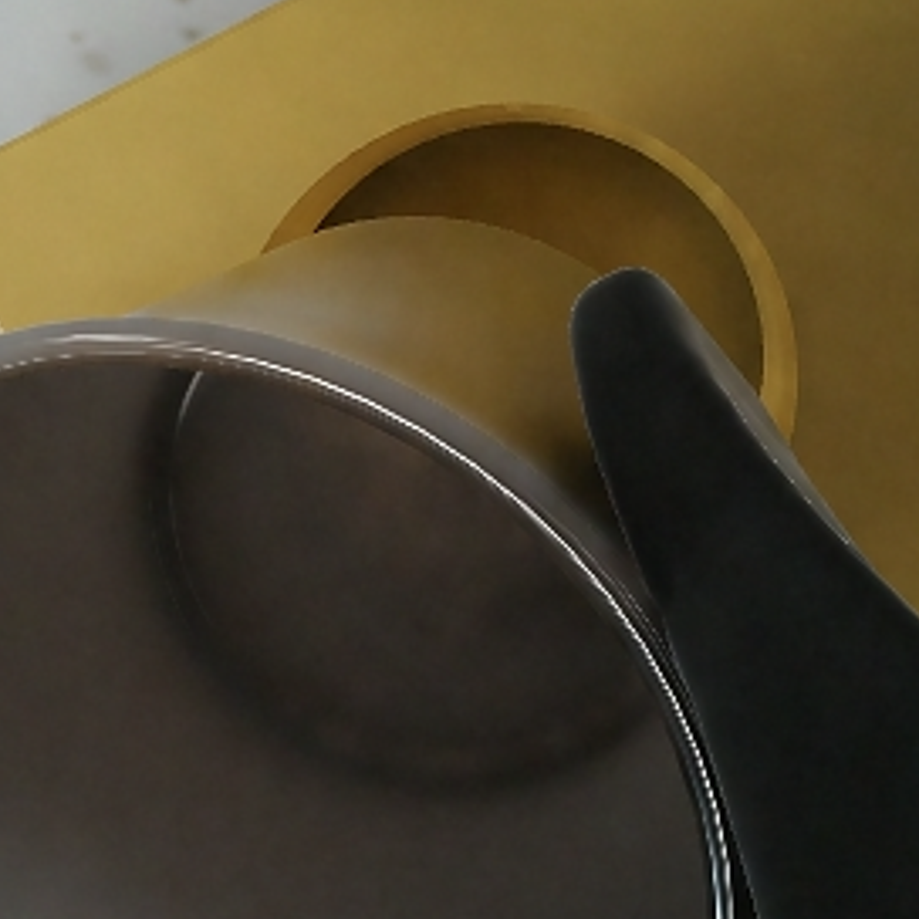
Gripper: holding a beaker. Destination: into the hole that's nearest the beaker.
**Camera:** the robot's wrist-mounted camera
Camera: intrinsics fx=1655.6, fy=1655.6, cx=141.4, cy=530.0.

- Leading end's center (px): (421, 511)
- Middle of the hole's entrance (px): (499, 390)
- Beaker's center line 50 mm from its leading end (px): (291, 693)
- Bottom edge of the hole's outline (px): (489, 661)
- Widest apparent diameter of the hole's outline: 573 px
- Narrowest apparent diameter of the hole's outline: 555 px
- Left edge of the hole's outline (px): (225, 384)
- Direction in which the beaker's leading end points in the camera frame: [0.35, -0.29, 0.89]
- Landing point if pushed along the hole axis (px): (435, 483)
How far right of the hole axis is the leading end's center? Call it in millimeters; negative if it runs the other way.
-7
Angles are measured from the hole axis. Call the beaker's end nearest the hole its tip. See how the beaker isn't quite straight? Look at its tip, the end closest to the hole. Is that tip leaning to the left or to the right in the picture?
Right
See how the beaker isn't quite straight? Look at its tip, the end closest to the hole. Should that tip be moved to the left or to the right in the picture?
Left
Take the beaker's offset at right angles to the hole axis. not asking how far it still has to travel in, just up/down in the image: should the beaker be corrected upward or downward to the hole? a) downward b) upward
b
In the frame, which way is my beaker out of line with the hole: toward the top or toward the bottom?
bottom
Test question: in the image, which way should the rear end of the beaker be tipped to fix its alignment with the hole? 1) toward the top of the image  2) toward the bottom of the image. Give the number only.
1
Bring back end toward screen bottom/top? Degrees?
Toward screen top, 8°
